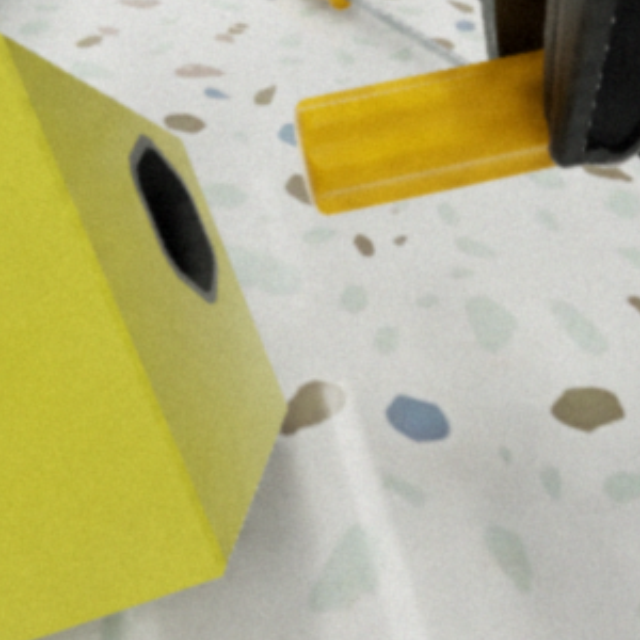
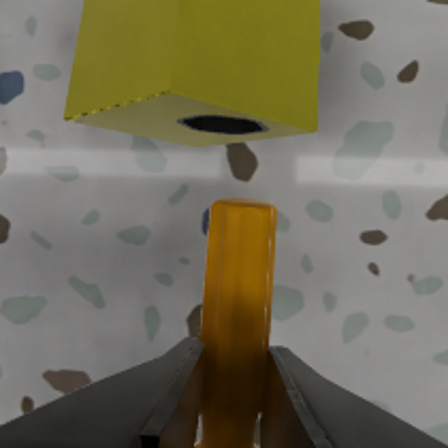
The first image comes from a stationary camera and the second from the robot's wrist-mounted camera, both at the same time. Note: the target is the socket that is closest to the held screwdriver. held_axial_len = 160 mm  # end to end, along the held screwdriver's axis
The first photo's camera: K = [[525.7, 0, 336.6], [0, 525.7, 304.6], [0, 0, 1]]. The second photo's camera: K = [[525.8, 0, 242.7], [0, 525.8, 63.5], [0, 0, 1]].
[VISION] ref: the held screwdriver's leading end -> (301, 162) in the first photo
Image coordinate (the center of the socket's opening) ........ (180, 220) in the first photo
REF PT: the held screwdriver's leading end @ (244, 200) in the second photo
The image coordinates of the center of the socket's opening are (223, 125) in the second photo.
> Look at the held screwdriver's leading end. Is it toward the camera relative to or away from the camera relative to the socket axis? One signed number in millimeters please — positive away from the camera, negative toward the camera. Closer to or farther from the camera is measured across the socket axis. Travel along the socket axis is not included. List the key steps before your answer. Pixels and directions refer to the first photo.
The first photo: leading end at (301, 162), socket at (180, 220)
The second photo: leading end at (244, 200), socket at (223, 125)
Let g be the gap along the axis, d the offset away from the first photo's camera, and s the offset downward in the first photo
s ≈ -1.5 mm
In the first photo it looks 20.5 mm out along the axis: 0.96 g + 0.28 d = 20.5
In the second photo it looks 7.2 mm across the axis (right is positive): 0.86 d - 0.51 s = 7.2
Solving: g = 19.2 mm, d = 7.5 mm
So: 7.5

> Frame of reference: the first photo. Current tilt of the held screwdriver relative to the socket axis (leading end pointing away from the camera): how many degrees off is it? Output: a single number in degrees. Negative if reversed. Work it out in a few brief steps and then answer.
If it were straight, the held screwdriver would be seen about 88° from end-on
It's seen about 93° from end-on
Its tail end leans 93 - 88 = 5° away from the camera, so its leading end points toward the camera
So: -5

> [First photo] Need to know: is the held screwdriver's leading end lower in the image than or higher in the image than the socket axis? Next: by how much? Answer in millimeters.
1.5 mm higher

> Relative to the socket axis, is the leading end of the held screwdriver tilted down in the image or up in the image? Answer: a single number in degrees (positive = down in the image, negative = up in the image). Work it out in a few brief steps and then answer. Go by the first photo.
Leading end at (301, 162)
30 mm back along its center line: (487, 123)
If it were straight, that would be at (487, 89)
The difference has a component of 32.4 px down in the image
At about 6.71 px/mm, that's 32.4 / 6.71 = 4.8 mm
Its tail end leans asin(4.8 / 30) = 9° that way, so its leading end points up in the image
So: -9
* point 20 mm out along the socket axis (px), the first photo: (309, 170)
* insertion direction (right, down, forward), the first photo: [-0.94, 0.35, 0.07]
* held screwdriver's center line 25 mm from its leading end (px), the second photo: (237, 298)
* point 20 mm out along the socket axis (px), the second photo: (217, 201)
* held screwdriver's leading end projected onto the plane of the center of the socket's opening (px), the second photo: (248, 129)
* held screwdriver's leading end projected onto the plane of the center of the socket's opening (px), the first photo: (188, 206)
